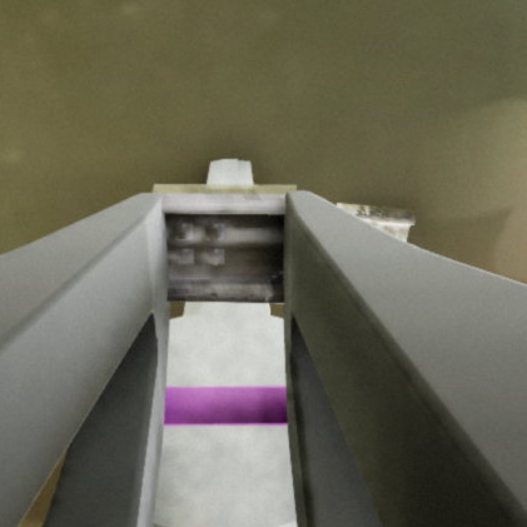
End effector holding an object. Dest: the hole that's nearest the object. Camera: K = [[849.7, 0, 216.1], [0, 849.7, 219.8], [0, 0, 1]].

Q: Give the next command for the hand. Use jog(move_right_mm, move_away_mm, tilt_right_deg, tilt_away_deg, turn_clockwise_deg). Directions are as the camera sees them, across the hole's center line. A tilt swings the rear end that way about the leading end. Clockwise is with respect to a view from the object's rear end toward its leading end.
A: jog(-0.7, 2.3, 0, -1, -3)
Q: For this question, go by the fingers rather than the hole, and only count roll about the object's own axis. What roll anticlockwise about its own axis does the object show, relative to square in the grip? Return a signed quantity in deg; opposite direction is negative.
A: -3
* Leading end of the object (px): (226, 296)
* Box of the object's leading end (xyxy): [157, 285, 294, 308]
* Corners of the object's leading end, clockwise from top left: (161, 285), (294, 287), (294, 308), (157, 305)
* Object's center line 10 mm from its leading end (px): (224, 219)
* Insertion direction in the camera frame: [0.03, 0.86, 0.52]
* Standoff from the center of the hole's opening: 19 mm
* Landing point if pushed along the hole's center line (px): (230, 418)
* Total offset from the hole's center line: 2 mm
